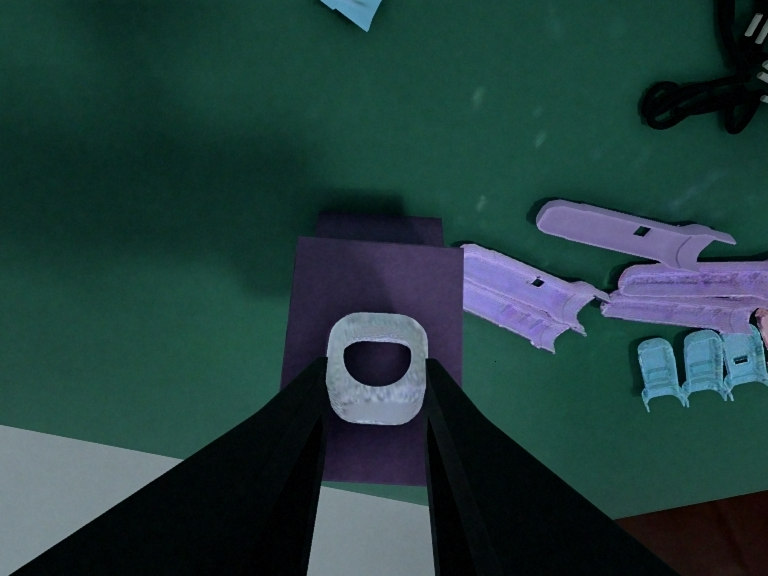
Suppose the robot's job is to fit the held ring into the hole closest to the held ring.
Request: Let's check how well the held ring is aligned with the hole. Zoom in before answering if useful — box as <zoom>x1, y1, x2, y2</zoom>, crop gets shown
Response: <zoom>250, 240, 530, 520</zoom>
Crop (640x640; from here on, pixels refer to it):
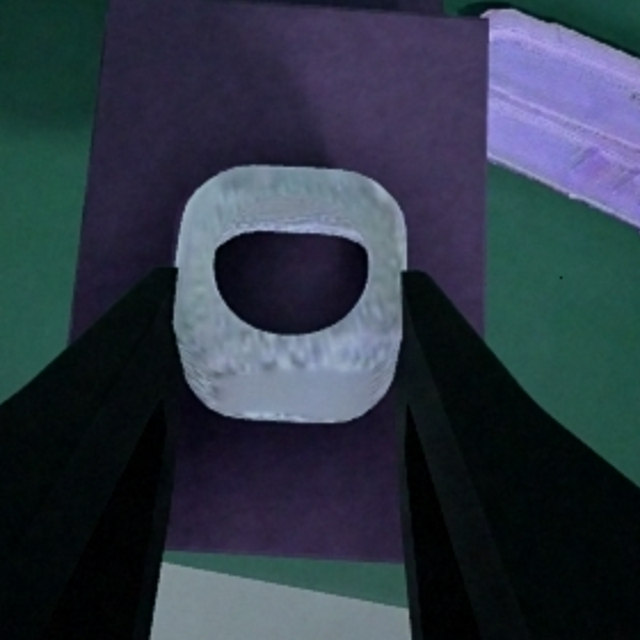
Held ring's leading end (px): [290, 316]
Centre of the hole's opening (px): [276, 271]
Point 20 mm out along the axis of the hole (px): [277, 255]
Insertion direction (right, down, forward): [-0.04, 0.25, 0.97]
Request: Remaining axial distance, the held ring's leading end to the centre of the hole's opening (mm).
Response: Unclear from nearly end-on: probably 3 to 18 mm. A look from the side would help.
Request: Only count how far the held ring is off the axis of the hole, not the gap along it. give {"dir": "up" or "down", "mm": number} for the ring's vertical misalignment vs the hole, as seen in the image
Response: {"dir": "down", "mm": 7}
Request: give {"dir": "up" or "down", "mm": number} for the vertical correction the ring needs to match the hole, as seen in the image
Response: {"dir": "up", "mm": 7}
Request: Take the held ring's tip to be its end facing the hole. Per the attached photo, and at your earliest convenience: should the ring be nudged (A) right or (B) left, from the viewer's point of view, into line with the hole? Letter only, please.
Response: B
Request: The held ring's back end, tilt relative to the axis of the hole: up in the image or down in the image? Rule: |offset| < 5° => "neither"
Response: Up
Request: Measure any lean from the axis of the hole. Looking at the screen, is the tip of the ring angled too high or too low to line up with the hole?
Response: Too low
